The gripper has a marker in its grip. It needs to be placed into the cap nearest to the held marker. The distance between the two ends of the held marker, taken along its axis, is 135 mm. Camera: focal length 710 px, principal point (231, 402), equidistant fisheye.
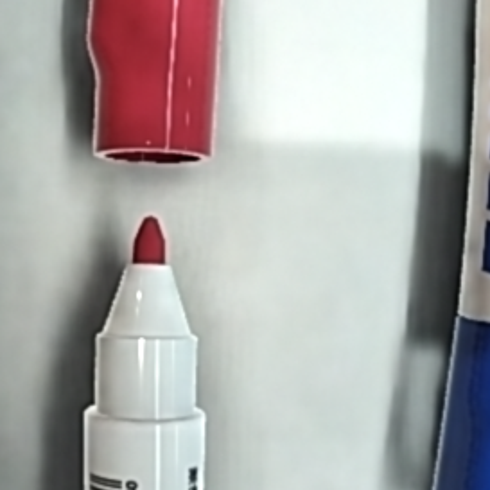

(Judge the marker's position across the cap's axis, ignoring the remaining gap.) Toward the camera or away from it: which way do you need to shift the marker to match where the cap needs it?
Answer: Away

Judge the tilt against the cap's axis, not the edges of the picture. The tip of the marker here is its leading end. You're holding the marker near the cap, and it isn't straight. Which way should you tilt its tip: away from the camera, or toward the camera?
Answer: toward

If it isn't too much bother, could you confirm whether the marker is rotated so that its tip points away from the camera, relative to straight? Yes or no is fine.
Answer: Yes

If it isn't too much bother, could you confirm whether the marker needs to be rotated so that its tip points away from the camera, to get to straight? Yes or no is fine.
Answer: No
